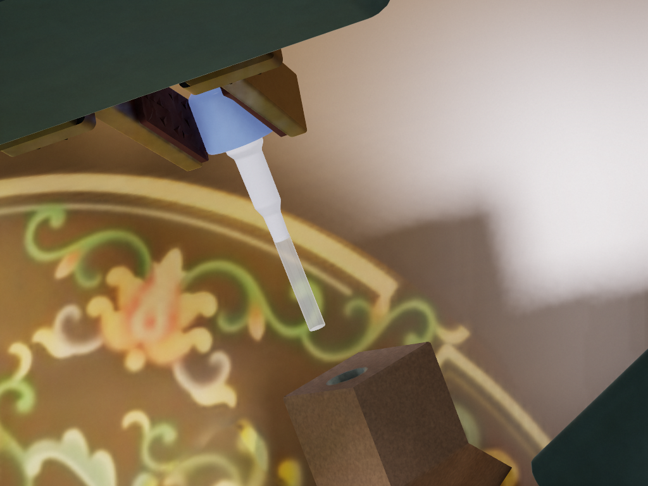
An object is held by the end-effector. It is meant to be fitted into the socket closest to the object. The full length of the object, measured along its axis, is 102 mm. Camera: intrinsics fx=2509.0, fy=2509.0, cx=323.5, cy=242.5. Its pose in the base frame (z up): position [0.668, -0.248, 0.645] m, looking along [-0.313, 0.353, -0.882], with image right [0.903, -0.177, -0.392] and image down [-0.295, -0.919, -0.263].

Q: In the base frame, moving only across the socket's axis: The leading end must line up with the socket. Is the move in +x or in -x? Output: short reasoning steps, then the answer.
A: Move right ≈ 2.8 mm, along [0.94, 0.17, -0.28]
Move away from the camera ≈ -8.8 mm, along [-0.33, 0.48, -0.81]
x: 2.8 × 0.94 + -8.8 × -0.33 = 5.5 mm
Answer: +x

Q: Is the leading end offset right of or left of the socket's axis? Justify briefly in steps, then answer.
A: Leading end at (317, 327), socket at (346, 376)
Gap along the axis ≈ 14.1 mm
Pushed straight in, it lands at (335, 373)
Its miss has a component of 10.0 px left
Scale that way ≈ 3.58 px/mm
Offset = 10.0 / 3.58 = 2.8 mm
Answer: Left

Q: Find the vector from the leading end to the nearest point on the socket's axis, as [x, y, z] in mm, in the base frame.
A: [5.5, -3.8, 6.3]

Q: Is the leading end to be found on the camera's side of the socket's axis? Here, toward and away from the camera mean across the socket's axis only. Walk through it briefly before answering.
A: Leading end at (317, 327), socket at (346, 376)
Gap along the axis ≈ 14.1 mm
Pushed straight in, it lands at (335, 373)
Its miss has a component of 6.3 px away from the camera
Scale that way ≈ 0.72 px/mm
Offset = 6.3 / 0.72 = 8.8 mm
Answer: No

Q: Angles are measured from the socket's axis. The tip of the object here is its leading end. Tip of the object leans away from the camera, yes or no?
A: Yes

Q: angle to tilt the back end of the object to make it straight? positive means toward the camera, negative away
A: -2°

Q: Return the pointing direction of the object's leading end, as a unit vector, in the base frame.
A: [0.00, -0.83, -0.55]

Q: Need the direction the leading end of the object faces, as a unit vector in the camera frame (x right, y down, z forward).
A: [0.36, 0.91, 0.19]

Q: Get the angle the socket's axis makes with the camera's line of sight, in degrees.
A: 78 degrees

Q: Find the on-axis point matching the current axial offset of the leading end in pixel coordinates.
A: (328, 329)

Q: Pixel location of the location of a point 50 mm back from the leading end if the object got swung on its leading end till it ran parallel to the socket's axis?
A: (253, 162)
